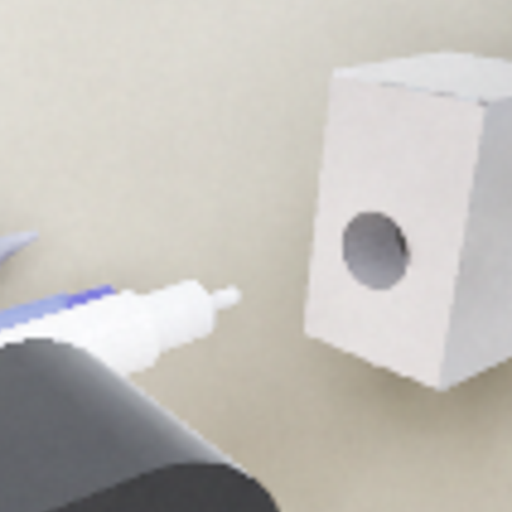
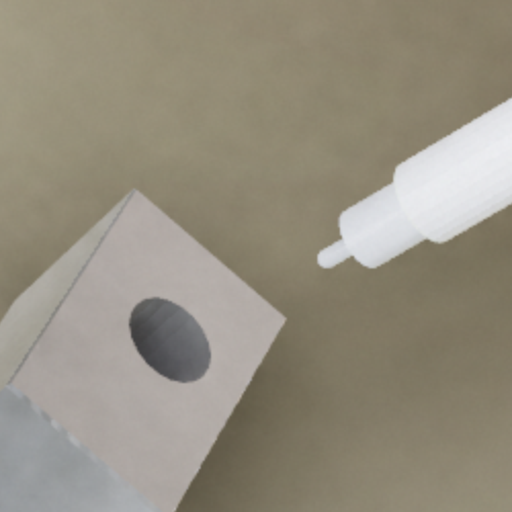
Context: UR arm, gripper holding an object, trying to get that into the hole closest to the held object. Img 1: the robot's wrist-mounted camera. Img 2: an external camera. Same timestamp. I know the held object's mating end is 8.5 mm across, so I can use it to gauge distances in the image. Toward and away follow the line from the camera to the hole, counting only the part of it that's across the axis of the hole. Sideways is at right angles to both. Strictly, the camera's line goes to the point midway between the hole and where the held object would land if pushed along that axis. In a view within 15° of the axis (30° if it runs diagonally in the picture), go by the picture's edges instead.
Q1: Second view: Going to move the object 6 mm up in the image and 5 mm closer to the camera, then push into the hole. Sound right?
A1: Not yet. Tilt the object's back end 9.7 degrees up in the image and 10.0 degrees closer to the camera, pivoting on its leading end. Then make that move, and slide it straight in.
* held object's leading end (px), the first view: [237, 294]
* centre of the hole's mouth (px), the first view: [374, 251]
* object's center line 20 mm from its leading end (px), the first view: [125, 332]
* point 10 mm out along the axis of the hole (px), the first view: [334, 264]
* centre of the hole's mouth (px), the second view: [170, 339]
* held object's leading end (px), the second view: [319, 262]
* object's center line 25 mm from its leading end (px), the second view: [464, 178]
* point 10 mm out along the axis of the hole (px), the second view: [211, 303]
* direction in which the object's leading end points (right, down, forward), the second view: [-0.74, 0.45, 0.51]
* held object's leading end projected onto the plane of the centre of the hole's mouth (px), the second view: [215, 354]
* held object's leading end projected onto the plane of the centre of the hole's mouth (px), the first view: [340, 260]
